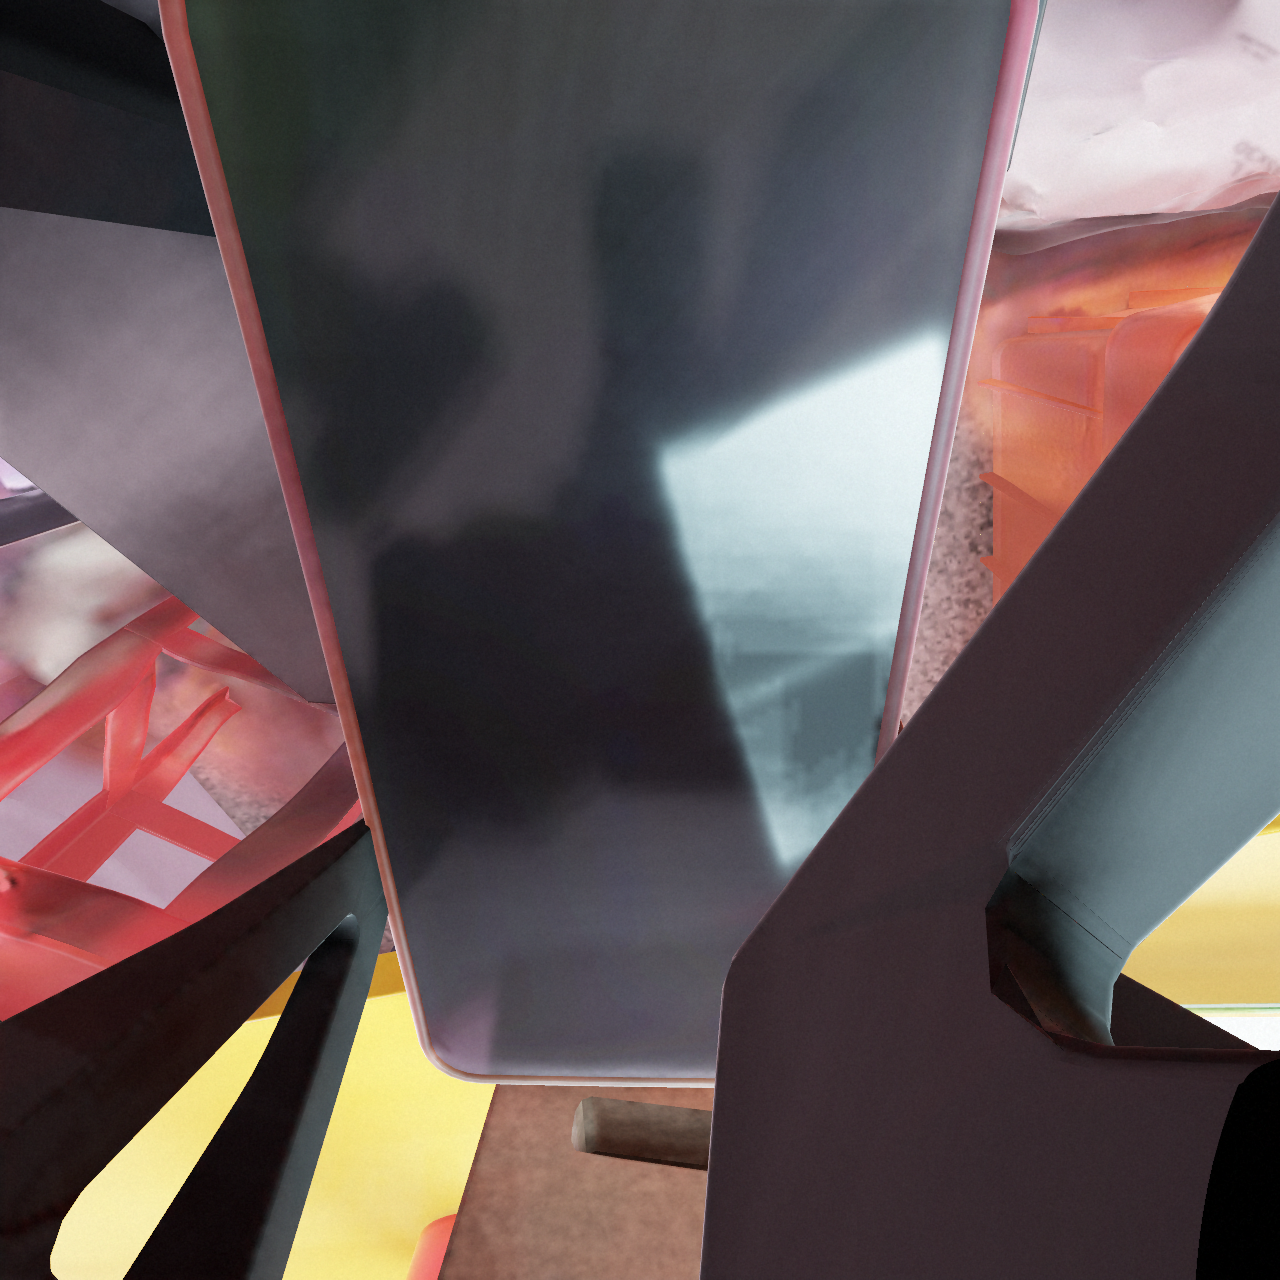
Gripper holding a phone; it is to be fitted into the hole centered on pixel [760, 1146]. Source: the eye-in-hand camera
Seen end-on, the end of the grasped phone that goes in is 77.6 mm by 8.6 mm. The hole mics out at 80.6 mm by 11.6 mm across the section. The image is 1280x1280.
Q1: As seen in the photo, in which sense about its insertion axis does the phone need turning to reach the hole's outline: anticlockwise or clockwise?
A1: clockwise

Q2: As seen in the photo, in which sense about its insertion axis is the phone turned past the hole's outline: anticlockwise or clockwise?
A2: anticlockwise

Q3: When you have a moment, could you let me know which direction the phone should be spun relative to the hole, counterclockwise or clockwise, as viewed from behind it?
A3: Clockwise

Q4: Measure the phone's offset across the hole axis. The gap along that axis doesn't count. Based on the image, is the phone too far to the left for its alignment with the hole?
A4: Yes

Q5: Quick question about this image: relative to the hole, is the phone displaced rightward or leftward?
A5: It's displaced leftward.

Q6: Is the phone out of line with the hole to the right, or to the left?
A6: left
